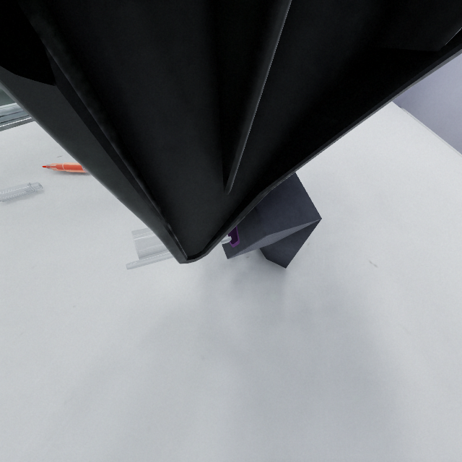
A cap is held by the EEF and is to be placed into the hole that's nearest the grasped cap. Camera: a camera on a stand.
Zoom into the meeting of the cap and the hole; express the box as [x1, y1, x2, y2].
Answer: [70, 160, 240, 330]
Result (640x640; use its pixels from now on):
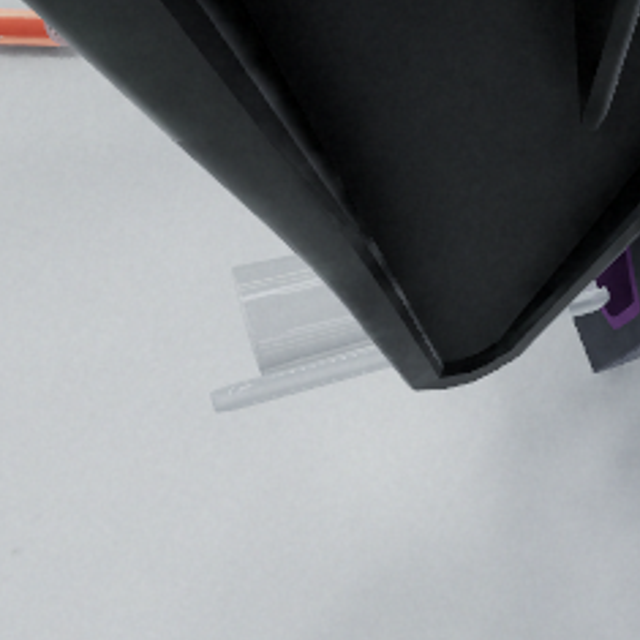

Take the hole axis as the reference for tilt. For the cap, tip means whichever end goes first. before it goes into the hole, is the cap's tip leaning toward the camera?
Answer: yes

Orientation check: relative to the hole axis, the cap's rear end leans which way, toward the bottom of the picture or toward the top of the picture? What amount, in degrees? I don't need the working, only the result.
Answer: 1° down
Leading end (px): (583, 253)
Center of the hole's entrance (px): (598, 249)
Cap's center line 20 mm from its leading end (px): (436, 290)
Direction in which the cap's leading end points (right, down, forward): [0.85, -0.23, 0.48]
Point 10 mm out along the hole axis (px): (532, 264)
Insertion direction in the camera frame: [0.83, -0.20, 0.52]
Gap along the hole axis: 2 mm
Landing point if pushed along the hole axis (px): (595, 250)
